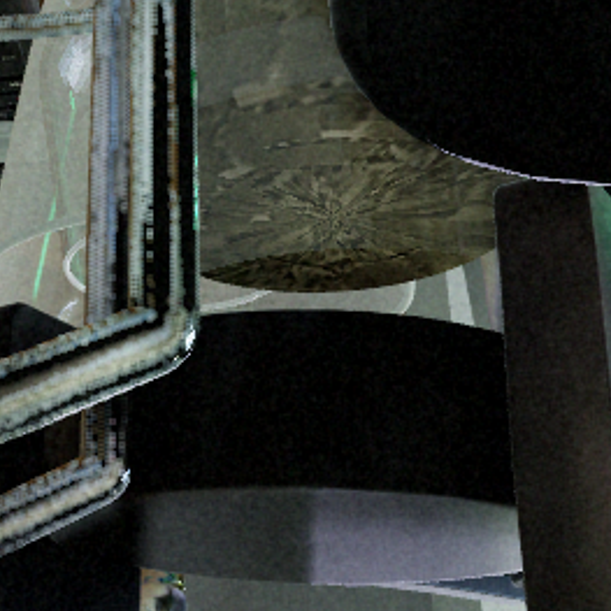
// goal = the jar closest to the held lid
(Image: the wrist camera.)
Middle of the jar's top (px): (332,218)
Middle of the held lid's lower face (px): (314,396)
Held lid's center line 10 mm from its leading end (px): (313,514)
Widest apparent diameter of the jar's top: 401 px
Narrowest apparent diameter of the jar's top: 171 px
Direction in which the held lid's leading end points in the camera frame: [0.03, -0.90, 0.44]
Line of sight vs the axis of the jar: 64.8 degrees
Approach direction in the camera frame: [-0.03, -0.88, 0.47]
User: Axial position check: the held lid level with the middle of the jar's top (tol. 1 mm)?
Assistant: No
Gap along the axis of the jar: 17.7 mm
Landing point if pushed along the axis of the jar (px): (304,210)
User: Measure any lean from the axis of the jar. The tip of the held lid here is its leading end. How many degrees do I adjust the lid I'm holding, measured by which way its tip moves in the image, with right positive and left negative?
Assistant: -3.3°
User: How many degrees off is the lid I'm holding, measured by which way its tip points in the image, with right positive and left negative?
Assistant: 3.3°
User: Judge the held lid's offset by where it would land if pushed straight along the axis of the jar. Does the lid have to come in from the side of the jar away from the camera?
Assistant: No
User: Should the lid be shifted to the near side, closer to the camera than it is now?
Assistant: No
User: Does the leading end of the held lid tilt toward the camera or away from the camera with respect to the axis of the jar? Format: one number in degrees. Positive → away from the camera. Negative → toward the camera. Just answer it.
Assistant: -1.6
